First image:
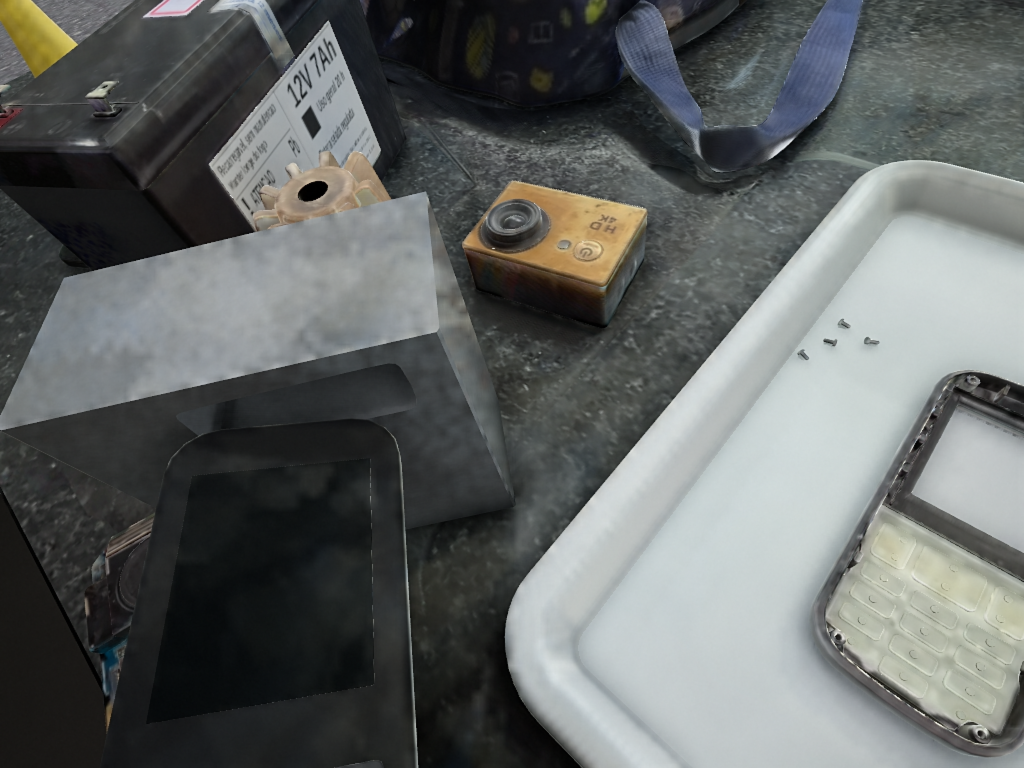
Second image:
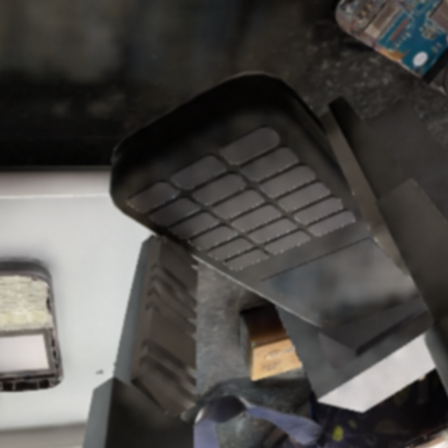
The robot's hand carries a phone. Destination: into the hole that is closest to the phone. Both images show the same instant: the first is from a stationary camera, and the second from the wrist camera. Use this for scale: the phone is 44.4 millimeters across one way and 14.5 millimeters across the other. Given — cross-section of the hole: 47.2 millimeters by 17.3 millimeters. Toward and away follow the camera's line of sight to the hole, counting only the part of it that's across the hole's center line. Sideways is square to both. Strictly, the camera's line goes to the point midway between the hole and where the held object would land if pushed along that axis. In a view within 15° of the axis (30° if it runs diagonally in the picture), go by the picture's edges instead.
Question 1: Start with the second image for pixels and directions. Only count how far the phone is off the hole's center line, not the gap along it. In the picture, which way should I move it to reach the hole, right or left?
left

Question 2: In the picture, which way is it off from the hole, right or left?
right

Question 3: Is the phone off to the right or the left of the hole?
It's off to the right.

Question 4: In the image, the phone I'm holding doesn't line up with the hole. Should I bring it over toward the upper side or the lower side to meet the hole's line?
lower

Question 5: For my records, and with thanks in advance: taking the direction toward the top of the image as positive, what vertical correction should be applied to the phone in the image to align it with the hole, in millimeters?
-7.0 mm

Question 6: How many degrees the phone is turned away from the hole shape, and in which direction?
16.1° clockwise

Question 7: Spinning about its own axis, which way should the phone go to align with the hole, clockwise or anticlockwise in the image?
It should go anticlockwise.

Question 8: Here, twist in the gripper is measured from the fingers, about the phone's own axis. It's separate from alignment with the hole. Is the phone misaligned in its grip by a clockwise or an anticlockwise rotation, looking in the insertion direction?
Clockwise

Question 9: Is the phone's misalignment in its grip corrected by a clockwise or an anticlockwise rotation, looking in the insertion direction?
Anticlockwise
